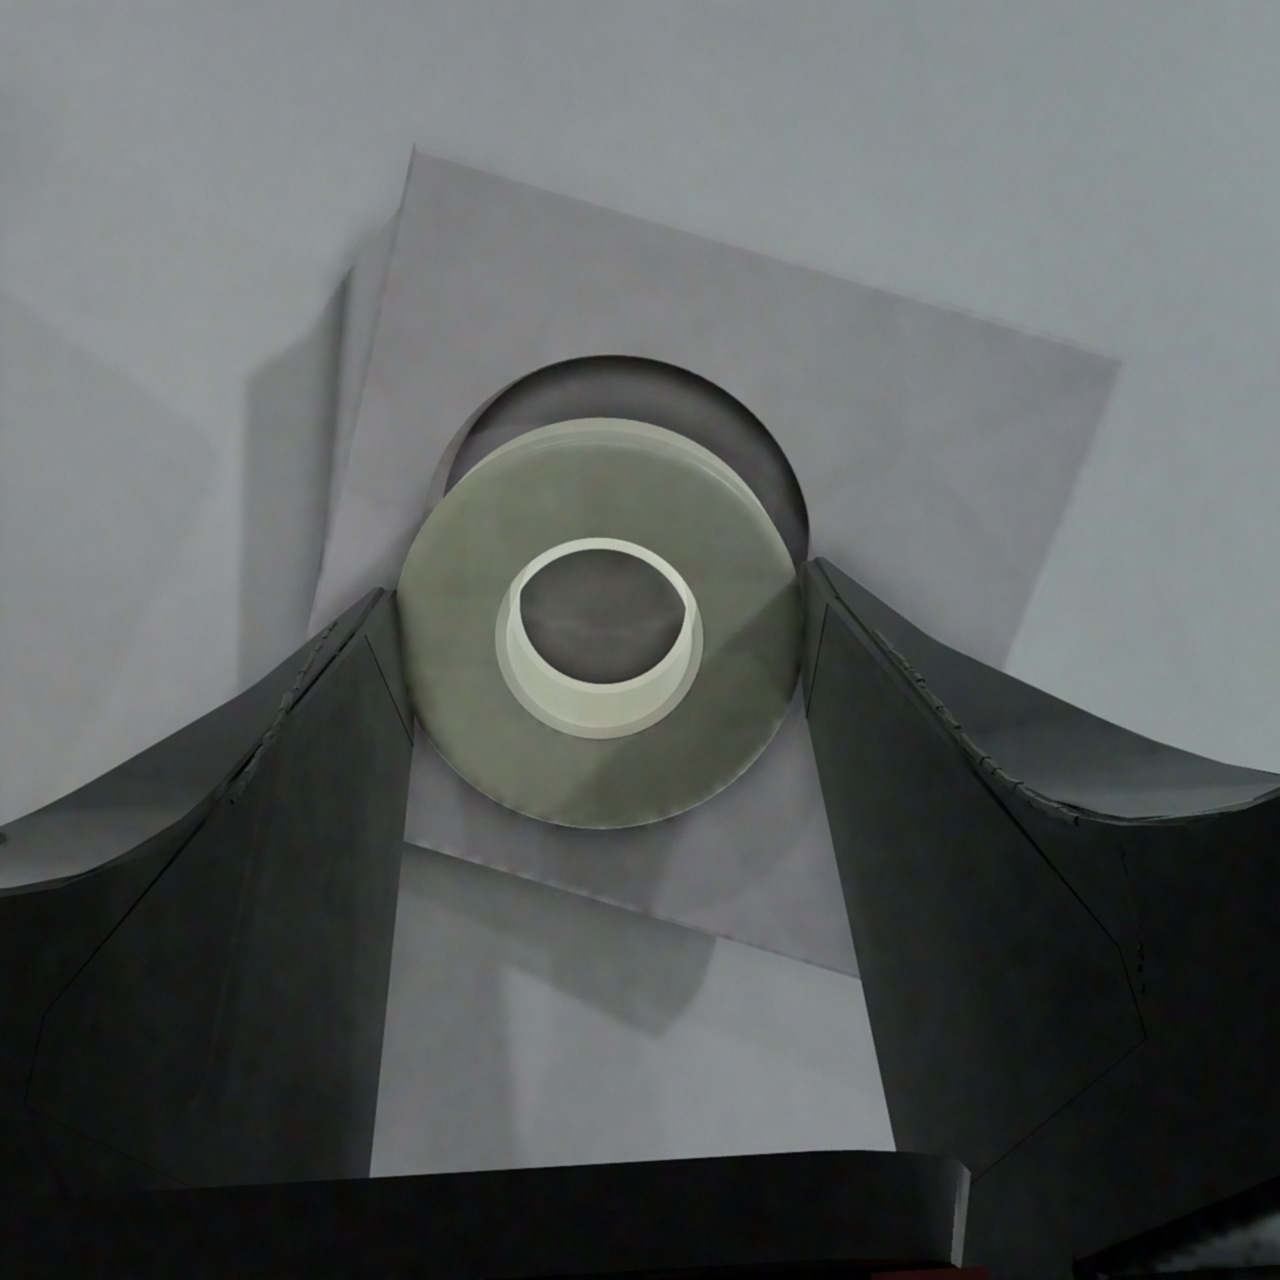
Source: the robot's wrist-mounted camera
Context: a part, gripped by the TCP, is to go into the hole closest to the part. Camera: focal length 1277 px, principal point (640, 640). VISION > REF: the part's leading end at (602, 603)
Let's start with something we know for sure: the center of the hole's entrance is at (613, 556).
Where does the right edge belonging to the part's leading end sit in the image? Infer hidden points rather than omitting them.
(788, 603)
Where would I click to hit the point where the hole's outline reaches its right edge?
(811, 559)
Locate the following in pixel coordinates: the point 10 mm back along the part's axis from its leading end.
(600, 623)
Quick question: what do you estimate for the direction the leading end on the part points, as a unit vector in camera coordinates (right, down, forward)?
[0.00, -0.26, 0.97]
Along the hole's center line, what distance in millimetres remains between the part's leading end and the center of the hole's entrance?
Unclear from nearly end-on: roughly 0 to 15 mm. A side view would settle it.
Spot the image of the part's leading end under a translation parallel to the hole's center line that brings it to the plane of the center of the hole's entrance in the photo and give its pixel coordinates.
(605, 597)
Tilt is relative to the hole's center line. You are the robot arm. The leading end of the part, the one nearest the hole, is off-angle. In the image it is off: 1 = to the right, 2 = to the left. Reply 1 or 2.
2
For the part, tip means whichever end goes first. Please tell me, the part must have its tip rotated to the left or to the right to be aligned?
To the right.
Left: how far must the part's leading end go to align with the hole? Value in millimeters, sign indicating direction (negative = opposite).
-1.0
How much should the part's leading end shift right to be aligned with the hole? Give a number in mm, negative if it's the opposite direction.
1.0
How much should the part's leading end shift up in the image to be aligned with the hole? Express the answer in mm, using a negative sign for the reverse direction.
5.5
